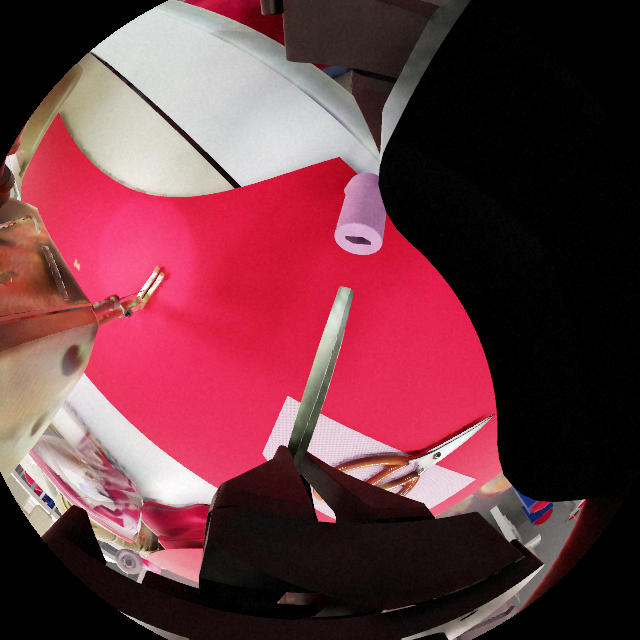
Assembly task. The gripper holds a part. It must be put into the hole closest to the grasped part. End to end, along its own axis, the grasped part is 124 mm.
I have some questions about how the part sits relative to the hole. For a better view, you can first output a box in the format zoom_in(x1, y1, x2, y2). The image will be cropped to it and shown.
zoom_in(240, 190, 420, 370)
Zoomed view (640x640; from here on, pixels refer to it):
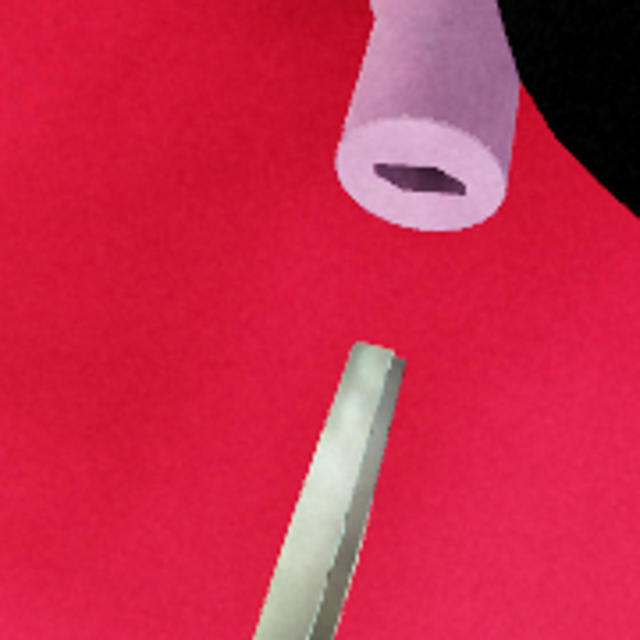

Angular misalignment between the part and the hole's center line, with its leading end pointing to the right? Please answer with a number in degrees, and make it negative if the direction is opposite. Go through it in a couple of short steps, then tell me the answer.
Leading end at [381, 348]
30 mm back along its center line: [311, 581]
If it were straight, that would be at [327, 580]
The difference has a component of 15.7 px to the left
At about 8.53 px/mm, that's 15.7 / 8.53 = 1.8 mm
Its back end leans asin(1.8 / 30) = 3° that way, so its leading end points to the right
So: 3

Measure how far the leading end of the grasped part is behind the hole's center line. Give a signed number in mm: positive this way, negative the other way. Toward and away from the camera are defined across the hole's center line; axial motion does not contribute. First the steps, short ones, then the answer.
Leading end at [381, 348], hole at [419, 179]
Gap along the axis ≈ 23.7 mm
Pushed straight in, it lands at [414, 201]
Its miss has a component of 22.8 px away from the viewer
Scale that way ≈ 4.54 px/mm
Offset = 22.8 / 4.54 = 5.0 mm
So: 5.0

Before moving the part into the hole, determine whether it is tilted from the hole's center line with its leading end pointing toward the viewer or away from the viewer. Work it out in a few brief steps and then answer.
If it were straight, the part would be seen about 62° from end-on
It's seen about 77° from end-on
Its back end leans 77 - 62 = 15° away from the viewer, so its leading end points toward the viewer
So: toward
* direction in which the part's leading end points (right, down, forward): [0.29, -0.95, 0.07]
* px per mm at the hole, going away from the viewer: 4.7
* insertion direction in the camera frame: [0.24, -0.91, 0.33]
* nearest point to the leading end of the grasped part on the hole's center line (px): [386, 329]
